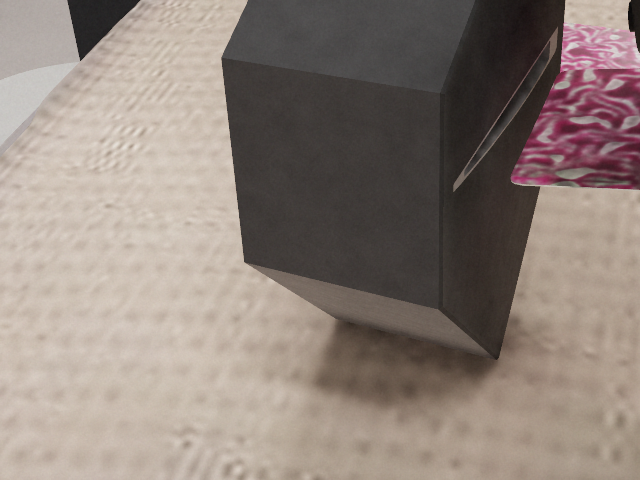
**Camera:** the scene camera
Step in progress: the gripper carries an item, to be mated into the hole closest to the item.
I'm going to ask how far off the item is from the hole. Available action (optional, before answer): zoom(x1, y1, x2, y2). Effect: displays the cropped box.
zoom(370, 0, 640, 270)
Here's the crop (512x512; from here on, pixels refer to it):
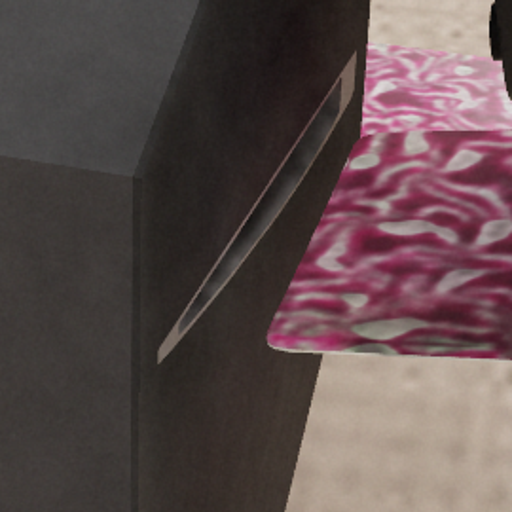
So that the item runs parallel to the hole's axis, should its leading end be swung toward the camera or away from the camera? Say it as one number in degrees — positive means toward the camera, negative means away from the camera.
-1.2
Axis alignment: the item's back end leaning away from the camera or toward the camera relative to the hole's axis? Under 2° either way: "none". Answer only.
none
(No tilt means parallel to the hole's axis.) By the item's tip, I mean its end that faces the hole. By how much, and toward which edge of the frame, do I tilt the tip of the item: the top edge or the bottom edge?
7.9° toward the top edge
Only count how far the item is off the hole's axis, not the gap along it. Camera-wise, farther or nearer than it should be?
Farther
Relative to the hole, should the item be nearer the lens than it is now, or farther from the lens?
Nearer
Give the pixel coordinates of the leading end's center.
[313, 233]
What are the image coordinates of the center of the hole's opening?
[266, 211]
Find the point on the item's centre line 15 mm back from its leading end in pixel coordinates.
[436, 237]
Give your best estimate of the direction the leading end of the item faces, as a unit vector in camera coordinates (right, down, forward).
[-0.92, -0.07, 0.38]
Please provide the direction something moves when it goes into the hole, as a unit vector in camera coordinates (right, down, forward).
[-0.90, -0.20, 0.39]
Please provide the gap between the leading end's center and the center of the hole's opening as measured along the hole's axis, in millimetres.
6.0
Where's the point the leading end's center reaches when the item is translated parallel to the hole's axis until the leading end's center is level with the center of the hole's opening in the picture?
[266, 225]
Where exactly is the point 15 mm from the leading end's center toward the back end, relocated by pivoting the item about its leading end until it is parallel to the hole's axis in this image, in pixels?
[434, 254]
